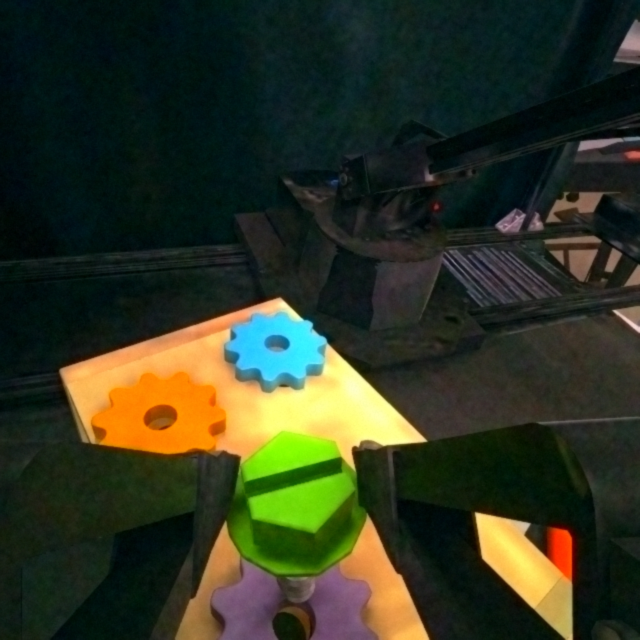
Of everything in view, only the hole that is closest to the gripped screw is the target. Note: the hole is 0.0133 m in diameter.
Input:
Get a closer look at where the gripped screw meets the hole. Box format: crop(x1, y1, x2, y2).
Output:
crop(180, 450, 370, 640)
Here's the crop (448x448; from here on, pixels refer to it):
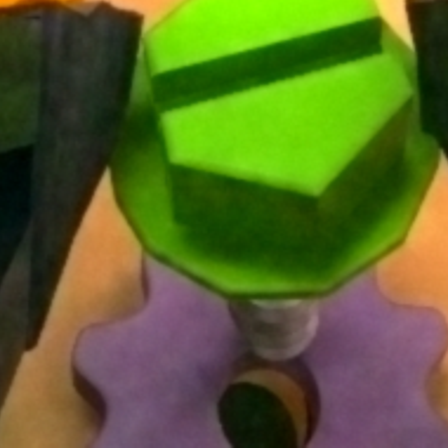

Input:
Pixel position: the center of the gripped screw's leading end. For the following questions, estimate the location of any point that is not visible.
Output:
(277, 315)

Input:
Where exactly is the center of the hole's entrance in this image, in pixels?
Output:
(269, 402)

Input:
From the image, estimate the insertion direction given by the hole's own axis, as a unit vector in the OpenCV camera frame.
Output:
[-0.13, 0.77, 0.62]

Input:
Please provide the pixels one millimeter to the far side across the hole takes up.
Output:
8.7

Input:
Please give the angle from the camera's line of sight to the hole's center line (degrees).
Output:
18°

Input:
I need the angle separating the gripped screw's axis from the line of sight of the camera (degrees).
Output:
21°

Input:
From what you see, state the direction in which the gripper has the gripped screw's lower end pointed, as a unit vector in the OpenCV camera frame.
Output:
[-0.04, 0.78, 0.63]

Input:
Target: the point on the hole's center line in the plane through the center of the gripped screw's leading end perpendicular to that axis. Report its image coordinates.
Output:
(273, 386)

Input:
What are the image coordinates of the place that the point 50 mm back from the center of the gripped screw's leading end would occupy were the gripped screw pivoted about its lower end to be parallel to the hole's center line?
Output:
(324, 119)

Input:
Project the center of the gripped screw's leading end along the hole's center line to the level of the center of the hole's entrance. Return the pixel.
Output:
(273, 332)

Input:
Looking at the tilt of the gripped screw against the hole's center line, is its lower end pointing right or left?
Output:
Right

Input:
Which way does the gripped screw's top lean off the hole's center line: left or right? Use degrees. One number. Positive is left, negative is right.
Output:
5

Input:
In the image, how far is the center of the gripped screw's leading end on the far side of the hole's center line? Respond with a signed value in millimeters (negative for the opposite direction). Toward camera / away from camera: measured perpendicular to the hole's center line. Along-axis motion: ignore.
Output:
8.2

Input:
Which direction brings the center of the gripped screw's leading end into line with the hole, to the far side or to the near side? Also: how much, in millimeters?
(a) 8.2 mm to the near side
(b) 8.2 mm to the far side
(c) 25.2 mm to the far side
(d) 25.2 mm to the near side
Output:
a
